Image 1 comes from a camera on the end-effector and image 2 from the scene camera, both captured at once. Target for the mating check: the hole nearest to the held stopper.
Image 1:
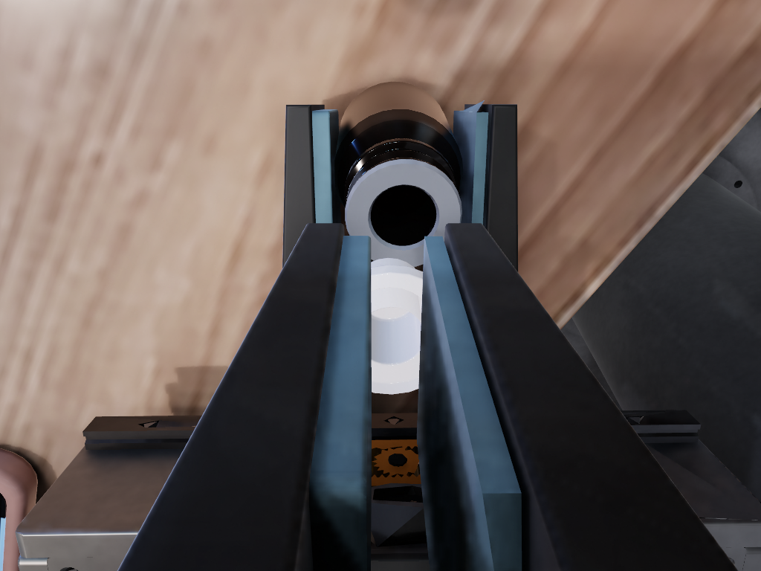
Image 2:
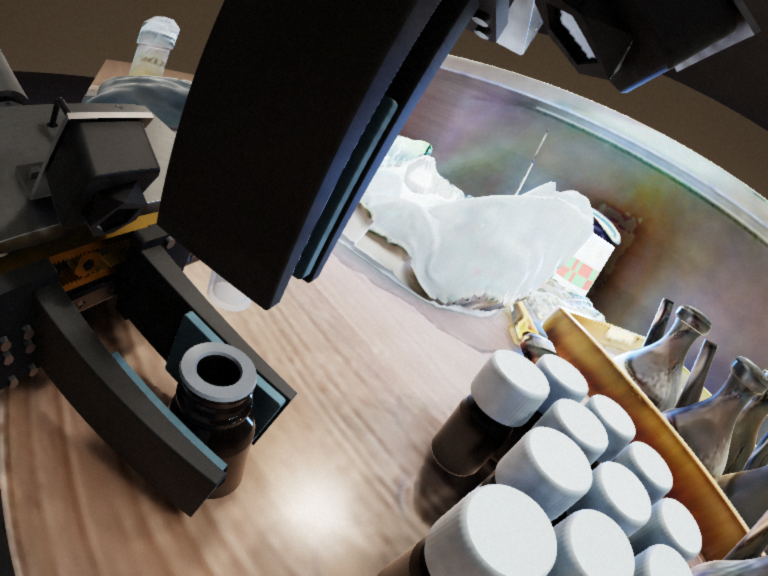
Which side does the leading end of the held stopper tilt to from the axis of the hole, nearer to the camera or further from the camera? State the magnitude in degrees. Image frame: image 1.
Further, 4.2°

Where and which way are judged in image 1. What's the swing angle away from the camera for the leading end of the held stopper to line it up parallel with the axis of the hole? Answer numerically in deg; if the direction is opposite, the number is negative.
-4.2

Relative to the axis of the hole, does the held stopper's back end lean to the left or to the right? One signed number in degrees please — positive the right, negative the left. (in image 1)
0.0

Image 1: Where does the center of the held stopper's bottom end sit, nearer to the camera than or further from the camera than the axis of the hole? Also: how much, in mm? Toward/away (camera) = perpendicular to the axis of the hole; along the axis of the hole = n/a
Further, 2.8 mm

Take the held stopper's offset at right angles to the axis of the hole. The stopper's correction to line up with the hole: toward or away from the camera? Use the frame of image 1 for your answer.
Toward

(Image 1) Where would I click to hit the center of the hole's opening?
(403, 218)

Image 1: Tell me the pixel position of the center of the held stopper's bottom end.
(388, 290)

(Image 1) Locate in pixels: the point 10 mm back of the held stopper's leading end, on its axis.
(390, 327)

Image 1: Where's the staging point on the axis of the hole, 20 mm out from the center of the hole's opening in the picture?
(411, 279)

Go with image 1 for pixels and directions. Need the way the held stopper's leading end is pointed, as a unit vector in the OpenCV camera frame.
[-0.01, -0.44, 0.90]

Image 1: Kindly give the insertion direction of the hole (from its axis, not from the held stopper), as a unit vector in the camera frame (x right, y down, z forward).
[-0.02, -0.51, 0.86]

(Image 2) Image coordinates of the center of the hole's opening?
(218, 368)

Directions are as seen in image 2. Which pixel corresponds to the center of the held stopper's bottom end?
(228, 296)

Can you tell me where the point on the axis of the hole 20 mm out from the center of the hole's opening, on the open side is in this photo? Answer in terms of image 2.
(232, 299)

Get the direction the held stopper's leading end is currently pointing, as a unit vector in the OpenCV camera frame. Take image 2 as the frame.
[-0.46, 0.79, 0.41]

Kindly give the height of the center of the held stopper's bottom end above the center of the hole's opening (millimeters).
17.6 mm

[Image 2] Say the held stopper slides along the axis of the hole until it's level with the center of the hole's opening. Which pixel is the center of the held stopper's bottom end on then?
(217, 355)

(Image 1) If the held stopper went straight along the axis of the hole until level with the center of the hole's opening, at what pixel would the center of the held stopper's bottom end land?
(385, 235)

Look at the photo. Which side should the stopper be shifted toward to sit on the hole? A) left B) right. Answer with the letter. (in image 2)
B

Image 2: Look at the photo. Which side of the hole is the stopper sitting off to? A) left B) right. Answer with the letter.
A
